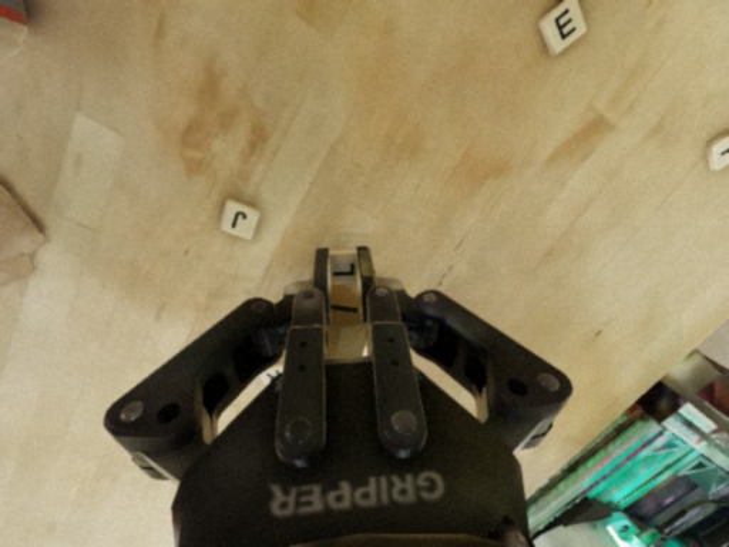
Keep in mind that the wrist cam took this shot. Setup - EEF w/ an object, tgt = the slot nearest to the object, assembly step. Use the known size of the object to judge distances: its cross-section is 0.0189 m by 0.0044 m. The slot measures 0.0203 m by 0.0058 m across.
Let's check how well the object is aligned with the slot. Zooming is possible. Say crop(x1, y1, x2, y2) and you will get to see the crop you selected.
crop(270, 220, 420, 370)
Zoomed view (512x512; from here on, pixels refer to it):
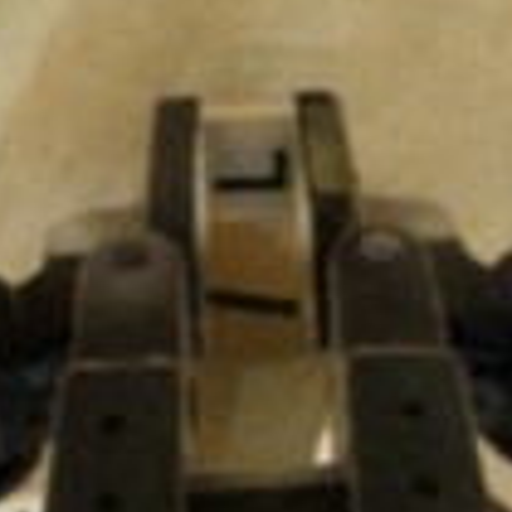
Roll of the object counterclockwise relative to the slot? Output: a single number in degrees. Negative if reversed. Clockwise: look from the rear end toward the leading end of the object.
-1.7
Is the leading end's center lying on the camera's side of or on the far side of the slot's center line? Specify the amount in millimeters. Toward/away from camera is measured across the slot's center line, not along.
far side, 6 mm
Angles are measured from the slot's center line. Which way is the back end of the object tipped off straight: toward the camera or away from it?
The back end is tipped toward the camera.
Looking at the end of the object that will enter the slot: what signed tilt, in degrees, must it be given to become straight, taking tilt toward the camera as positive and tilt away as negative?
8.2°
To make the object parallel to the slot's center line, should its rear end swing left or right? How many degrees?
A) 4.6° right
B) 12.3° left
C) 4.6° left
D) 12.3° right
D
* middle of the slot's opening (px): x=240, y=301
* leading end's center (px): x=253, y=215
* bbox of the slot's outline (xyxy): [177, 283, 303, 319]
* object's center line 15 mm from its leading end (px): x=250, y=133
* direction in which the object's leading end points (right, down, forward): [0.00, 0.87, 0.49]
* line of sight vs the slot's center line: 61.8°
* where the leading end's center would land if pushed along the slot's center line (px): x=238, y=284
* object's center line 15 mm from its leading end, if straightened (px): x=272, y=130
